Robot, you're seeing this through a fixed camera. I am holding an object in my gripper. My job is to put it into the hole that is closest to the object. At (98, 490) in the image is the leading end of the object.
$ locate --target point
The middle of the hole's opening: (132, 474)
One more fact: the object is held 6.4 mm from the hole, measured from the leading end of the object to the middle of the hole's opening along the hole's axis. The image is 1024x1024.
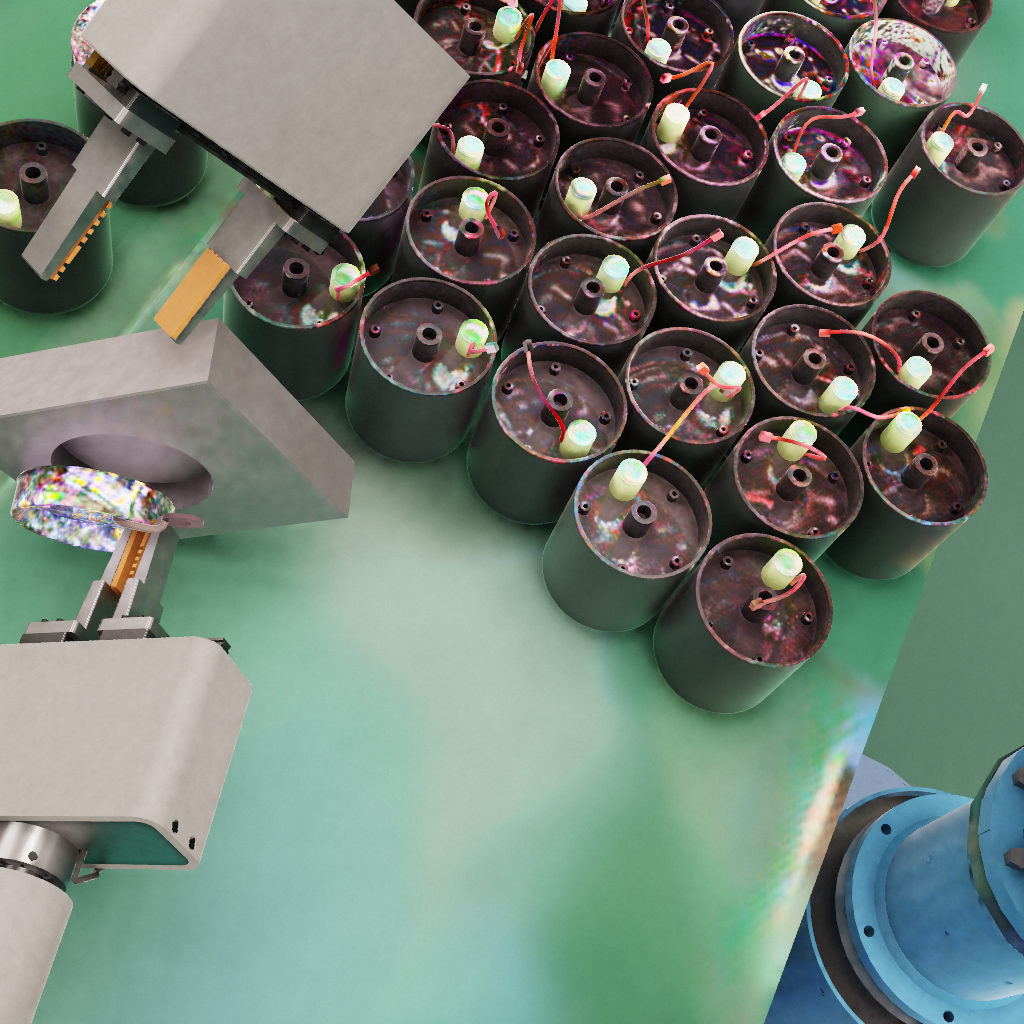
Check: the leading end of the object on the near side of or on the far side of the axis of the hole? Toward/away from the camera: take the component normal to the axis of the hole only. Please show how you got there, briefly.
Leading end at (98, 490), hole at (132, 474)
Gap along the axis ≈ 6.4 mm
Pushed straight in, it lands at (100, 479)
Its miss has a component of 11.0 px to the far side
Scale that way ≈ 0.92 px/mm
Offset = 11.0 / 0.92 = 12.0 mm
So: far side

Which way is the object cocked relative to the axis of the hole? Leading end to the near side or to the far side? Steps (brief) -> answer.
If it were straight, the object would be seen about 64° from end-on
It's seen about 73° from end-on
Its rear end leans 73 - 64 = 9° to the far side, so its leading end points to the near side
So: near side

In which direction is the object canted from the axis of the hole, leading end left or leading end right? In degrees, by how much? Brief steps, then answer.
Leading end at (98, 490)
20 mm back along its center line: (89, 529)
If it were straight, that would be at (90, 527)
The difference has a component of 0.6 px left
At about 2.18 px/mm, that's 0.6 / 2.18 = 0.3 mm
Its rear end leans asin(0.3 / 20) = 1° that way, so its leading end points right
So: right, 1°

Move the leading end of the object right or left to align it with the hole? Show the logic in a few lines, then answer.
Leading end at (98, 490), hole at (132, 474)
Gap along the axis ≈ 6.4 mm
Pushed straight in, it lands at (100, 479)
Its miss has a component of 30.6 px left
Scale that way ≈ 2.15 px/mm
Offset = 30.6 / 2.15 = 14.2 mm
So: right
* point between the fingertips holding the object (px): (154, 528)
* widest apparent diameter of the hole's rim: 165 px
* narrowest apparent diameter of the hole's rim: 71 px
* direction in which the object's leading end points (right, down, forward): [0.12, -0.94, 0.32]
